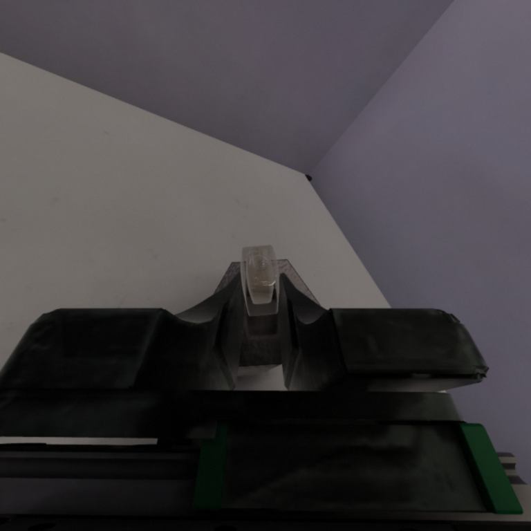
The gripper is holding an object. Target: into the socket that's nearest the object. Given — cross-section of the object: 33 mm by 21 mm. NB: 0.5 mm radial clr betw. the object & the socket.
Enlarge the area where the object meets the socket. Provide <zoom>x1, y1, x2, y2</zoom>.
<zoom>200, 250, 320, 370</zoom>
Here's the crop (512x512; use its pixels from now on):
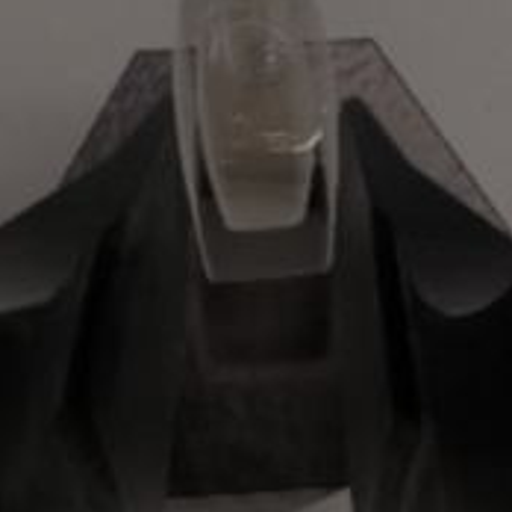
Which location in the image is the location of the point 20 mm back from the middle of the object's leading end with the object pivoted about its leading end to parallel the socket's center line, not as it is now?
(259, 155)
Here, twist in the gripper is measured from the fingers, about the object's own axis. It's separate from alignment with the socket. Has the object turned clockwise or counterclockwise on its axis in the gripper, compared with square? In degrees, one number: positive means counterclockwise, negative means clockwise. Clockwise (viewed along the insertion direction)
5.8
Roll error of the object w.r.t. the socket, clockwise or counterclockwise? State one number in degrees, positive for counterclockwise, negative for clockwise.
2.0
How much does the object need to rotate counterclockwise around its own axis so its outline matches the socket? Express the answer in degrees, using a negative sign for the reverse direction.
-2.0
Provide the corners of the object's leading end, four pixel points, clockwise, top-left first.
(191, 100), (313, 89), (338, 274), (200, 287)
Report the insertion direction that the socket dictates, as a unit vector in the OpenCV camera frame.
[-0.01, 0.30, 0.95]
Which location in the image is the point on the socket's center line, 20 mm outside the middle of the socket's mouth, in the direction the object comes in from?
(265, 235)
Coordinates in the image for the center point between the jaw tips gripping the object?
(260, 82)
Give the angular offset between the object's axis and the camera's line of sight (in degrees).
26.1
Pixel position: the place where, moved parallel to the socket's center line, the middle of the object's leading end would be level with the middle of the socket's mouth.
(260, 187)
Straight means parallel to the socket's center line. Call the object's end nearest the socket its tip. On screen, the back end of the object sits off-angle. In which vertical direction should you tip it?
Down
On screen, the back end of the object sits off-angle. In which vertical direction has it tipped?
Up
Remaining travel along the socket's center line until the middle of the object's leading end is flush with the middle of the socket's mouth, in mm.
Can't tell exactly when looking along the axis: about 1 to 17 mm. A side view would settle it.
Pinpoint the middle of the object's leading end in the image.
(260, 182)
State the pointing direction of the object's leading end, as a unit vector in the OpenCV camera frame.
[0.02, 0.54, 0.84]
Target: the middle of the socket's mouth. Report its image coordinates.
(265, 252)
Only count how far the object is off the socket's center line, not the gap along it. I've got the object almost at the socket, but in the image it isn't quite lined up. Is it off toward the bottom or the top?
top
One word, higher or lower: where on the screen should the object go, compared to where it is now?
lower
